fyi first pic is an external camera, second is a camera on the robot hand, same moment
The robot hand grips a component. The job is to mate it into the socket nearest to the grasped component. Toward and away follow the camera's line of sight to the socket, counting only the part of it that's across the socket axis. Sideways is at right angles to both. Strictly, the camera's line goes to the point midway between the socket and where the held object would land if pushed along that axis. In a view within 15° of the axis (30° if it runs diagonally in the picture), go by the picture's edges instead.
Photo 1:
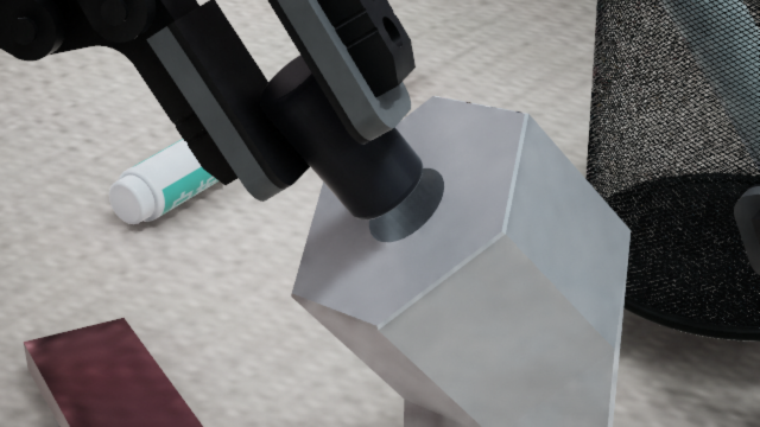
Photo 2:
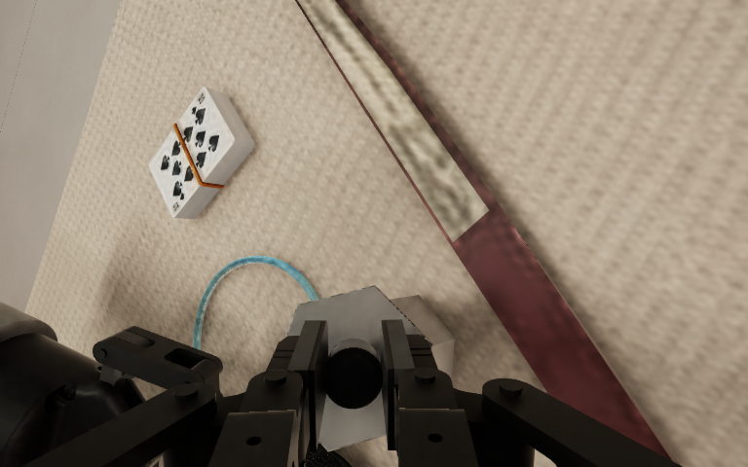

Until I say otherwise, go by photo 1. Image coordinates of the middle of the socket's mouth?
[406, 204]
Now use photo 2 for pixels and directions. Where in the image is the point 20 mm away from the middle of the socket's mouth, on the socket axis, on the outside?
[352, 361]
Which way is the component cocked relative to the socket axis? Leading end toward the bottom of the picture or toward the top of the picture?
Up
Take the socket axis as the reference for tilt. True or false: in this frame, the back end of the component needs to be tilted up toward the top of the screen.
True
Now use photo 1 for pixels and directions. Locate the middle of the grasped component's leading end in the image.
[390, 191]
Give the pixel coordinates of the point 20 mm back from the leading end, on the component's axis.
[329, 119]
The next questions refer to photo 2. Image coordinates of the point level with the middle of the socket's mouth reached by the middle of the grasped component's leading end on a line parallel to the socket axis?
[353, 363]
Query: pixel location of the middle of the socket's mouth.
[352, 364]
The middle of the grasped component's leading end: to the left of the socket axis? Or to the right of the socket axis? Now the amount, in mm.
0.4 mm right
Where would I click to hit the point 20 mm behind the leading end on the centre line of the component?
[353, 372]
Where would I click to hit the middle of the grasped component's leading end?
[353, 363]
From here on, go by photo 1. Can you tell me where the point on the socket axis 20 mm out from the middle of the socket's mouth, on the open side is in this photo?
[345, 143]
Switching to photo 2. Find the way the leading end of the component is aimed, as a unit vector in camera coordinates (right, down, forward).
[-0.04, 0.12, 0.99]
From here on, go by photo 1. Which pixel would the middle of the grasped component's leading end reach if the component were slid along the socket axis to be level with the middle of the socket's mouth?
[404, 206]
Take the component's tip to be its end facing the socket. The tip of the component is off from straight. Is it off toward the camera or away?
toward
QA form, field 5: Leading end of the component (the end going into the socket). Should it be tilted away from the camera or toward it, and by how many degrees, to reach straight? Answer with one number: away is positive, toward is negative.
9°
